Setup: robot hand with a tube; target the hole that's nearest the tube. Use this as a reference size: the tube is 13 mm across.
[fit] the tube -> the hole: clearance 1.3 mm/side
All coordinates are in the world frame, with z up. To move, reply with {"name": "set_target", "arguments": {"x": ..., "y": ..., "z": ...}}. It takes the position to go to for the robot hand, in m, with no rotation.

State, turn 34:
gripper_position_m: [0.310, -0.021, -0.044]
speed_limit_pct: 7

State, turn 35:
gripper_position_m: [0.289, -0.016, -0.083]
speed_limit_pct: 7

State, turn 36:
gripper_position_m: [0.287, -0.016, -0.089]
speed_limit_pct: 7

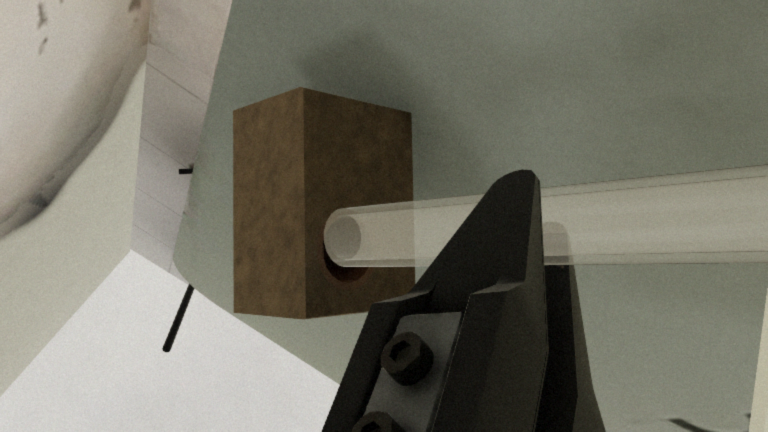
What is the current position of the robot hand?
[0.287, -0.016, -0.089]
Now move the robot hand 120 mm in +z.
{"name": "set_target", "arguments": {"x": 0.287, "y": -0.016, "z": 0.031}}
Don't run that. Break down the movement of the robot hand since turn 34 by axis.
[-0.023, 0.005, -0.045]
